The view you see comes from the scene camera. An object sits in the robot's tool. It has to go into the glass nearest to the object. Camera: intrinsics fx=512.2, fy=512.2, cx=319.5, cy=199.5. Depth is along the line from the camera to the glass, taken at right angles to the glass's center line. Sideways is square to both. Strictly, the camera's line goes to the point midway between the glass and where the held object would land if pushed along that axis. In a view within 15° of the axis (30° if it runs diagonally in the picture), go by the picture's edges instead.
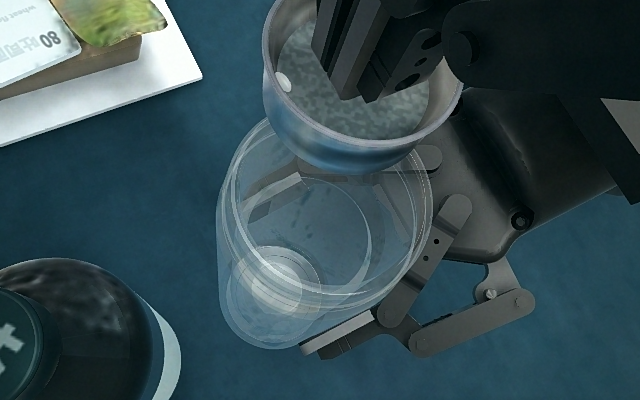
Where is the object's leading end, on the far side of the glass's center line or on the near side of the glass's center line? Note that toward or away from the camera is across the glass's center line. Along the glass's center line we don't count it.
far side
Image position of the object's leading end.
(346, 97)
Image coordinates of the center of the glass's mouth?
(333, 192)
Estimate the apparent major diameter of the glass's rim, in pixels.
186 px
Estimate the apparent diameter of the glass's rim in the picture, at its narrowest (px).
170 px
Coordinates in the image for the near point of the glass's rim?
(292, 275)
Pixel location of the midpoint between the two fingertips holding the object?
(367, 48)
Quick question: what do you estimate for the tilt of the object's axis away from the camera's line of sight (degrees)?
33.5 degrees
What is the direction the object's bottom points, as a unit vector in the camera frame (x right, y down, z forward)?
[-0.18, 0.33, 0.93]
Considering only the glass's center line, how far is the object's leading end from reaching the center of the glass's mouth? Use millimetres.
13.0 mm
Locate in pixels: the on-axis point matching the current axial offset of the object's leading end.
(343, 175)
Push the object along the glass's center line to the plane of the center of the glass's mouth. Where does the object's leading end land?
(337, 119)
